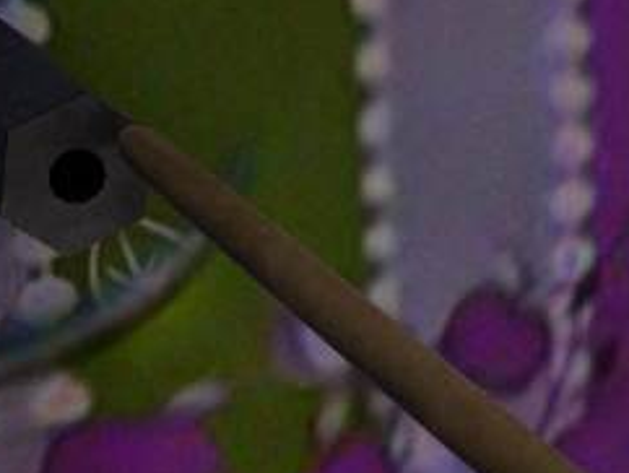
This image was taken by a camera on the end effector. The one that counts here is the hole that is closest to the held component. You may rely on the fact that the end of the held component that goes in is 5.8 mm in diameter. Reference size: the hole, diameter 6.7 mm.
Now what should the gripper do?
Swing the held component's tail end 6° left and 6° up in the image, pivoting on its leading end. Shift the held component 5.2 mm left and 4.9 mm down in the image. Then push it straight in.
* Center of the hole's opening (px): (77, 176)
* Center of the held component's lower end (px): (129, 139)
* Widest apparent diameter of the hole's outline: 58 px
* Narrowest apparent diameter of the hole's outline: 54 px
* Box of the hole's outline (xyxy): [49, 148, 105, 203]
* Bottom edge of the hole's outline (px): (80, 203)
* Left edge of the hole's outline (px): (49, 181)
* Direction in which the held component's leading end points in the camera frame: [-0.58, -0.43, 0.70]
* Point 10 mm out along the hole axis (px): (105, 202)
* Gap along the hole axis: 4.4 mm
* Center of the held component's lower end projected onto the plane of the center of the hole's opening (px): (117, 128)
